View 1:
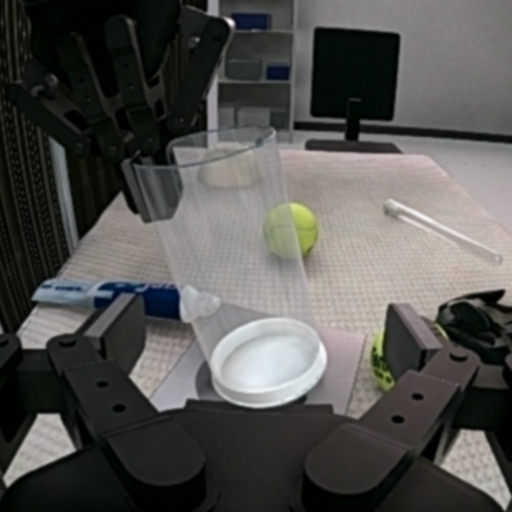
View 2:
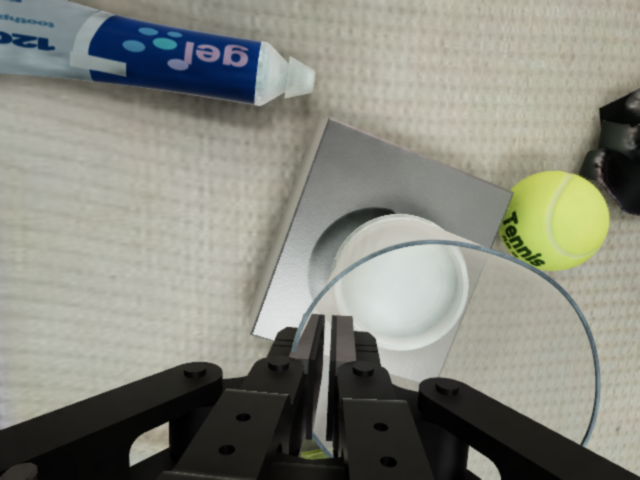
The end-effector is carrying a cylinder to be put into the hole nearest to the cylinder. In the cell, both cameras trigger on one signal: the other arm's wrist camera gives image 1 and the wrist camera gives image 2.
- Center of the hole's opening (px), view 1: [252, 380]
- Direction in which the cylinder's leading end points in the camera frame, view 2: [0.07, -0.11, 0.99]
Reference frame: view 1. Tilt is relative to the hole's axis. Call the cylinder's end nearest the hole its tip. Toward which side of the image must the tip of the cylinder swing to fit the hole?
Left
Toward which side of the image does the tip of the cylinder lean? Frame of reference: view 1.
Right
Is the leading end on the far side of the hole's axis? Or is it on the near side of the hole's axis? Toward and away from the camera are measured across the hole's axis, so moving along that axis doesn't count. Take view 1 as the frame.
Near side
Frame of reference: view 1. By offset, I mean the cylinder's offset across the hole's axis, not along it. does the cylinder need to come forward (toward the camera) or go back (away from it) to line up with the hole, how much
back, 1.2 mm
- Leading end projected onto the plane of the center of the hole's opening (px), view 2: [389, 274]
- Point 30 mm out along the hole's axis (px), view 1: [253, 349]
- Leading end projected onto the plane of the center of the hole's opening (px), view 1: [268, 382]
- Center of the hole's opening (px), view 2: [372, 273]
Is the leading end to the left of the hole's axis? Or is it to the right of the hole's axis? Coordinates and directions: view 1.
Right
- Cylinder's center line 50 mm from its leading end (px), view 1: [251, 307]
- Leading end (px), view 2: [398, 281]
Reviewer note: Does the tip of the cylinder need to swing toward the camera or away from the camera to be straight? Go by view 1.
The tip needs to swing 2.9° away from the camera.
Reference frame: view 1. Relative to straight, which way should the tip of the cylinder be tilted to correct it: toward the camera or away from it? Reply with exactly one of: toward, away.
away
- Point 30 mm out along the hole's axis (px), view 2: [388, 285]
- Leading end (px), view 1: [268, 366]
